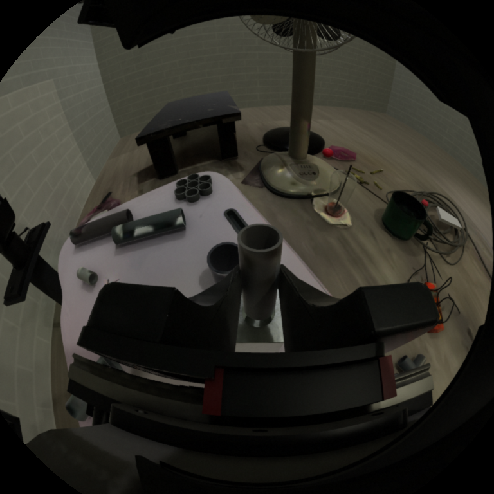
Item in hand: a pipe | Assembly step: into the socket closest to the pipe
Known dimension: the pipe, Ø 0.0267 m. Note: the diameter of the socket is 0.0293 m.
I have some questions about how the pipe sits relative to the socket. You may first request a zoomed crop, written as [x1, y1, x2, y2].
[180, 230, 330, 380]
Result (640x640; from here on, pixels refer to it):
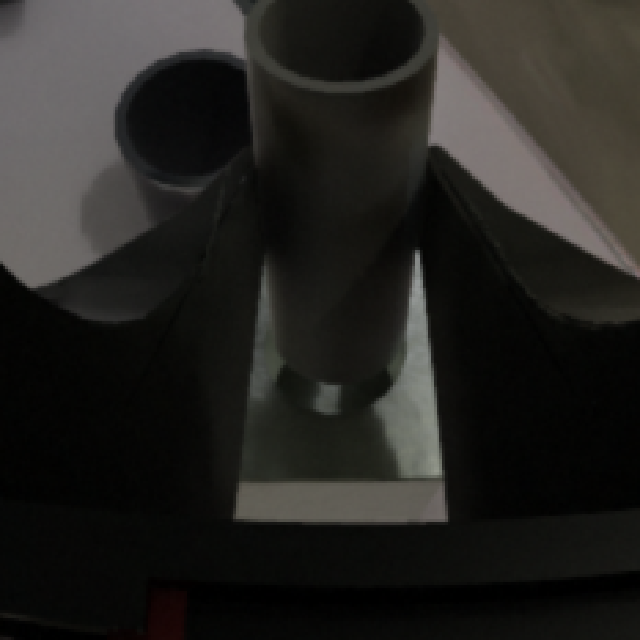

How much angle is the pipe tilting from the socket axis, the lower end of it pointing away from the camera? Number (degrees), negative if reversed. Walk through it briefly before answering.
Lower end at x=338, y=326
50 mm back along its center line: x=340, y=156
If it were straight, that would be at x=341, y=207
The difference has a component of 54.6 px further from the camera
At about 5.6 px/mm, that's 54.6 / 5.6 = 9.8 mm
Its tail end leans asin(9.8 / 50) = 11° that way, so its lower end points nearer to the camera
So: -11

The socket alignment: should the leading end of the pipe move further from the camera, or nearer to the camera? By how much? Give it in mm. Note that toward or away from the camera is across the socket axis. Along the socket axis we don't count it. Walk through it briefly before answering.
Lower end at x=338, y=326, socket at x=335, y=346
Gap along the axis ≈ 7.5 mm
Pushed straight in, it lands at x=338, y=339
Its miss has a component of 7.0 px further from the camera
Scale that way ≈ 4.47 px/mm
Offset = 7.0 / 4.47 = 1.6 mm
So: nearer, 1.6 mm

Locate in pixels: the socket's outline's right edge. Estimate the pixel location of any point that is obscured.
x=406, y=347

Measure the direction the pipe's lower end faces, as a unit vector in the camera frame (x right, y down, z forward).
[0.04, 0.75, 0.66]
